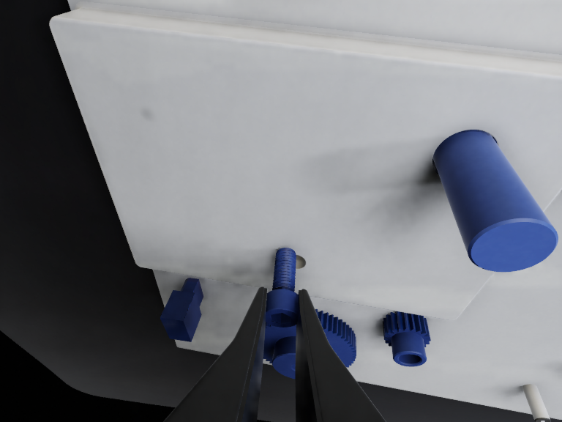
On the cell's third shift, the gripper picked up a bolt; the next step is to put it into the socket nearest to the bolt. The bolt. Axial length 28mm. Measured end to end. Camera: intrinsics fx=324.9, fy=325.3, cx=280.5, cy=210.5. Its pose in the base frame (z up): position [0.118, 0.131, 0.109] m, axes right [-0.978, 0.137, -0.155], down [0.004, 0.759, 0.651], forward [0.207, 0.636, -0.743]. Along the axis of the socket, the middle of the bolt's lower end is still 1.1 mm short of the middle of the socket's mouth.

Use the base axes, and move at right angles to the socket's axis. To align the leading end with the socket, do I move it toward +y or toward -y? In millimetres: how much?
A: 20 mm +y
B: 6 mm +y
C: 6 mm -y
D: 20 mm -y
B
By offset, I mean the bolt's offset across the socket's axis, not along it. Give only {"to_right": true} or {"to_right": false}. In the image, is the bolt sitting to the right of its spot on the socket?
{"to_right": false}
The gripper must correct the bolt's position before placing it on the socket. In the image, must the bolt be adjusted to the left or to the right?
To the right
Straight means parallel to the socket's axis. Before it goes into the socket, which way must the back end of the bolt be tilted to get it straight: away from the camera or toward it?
The back end must be tilted 2.3° toward the camera.
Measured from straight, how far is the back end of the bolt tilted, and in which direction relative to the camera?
2.3°, away from the camera
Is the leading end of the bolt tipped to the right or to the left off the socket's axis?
Left
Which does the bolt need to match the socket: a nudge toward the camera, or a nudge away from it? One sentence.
It needs a nudge away from the camera.
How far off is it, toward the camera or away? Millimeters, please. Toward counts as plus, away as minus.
+5 mm
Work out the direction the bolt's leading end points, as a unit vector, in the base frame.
[0.08, -0.06, -1.00]
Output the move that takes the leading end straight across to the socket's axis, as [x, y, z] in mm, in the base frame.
[-2.8, 6.0, 0.0]
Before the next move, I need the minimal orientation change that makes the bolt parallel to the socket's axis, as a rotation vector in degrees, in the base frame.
[3, 4, 0]
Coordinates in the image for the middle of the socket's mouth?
(294, 262)
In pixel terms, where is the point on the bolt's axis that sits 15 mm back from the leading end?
(283, 286)
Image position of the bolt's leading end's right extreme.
(296, 255)
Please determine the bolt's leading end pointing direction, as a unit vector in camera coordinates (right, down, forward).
[0.07, -0.69, 0.72]
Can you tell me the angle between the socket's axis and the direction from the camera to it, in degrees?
50.3
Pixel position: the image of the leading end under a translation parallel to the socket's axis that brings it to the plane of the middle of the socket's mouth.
(286, 252)
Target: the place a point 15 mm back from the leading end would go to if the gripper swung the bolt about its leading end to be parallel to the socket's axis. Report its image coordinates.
(280, 284)
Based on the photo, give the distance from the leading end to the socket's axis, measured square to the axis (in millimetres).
7
